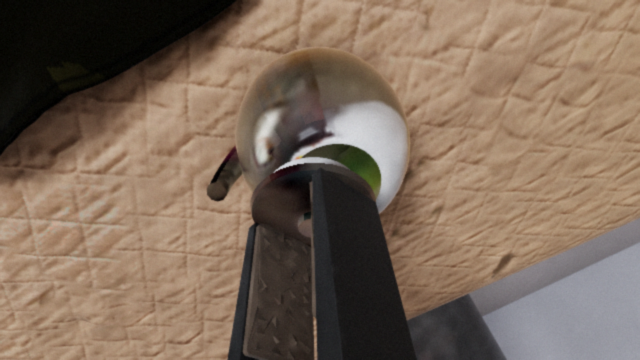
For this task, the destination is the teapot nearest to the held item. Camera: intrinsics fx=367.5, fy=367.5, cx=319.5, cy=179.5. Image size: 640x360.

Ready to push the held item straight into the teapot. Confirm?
No. Tilt the held item's tail end 7° right and 12° closer to the camera, pivoting on its leading end. Move the held item 8.8 mm right and 6.1 mm farther from the camera. Then guide it straight in.
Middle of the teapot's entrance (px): (334,186)
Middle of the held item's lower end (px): (312,191)
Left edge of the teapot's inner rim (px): (287,197)
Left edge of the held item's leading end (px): (267,198)
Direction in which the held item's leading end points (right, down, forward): [-0.04, -0.71, 0.71]
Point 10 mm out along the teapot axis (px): (338,200)
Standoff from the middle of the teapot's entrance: 9.0 mm
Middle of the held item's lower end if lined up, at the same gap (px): (337,199)
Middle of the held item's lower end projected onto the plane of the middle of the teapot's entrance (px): (310,179)
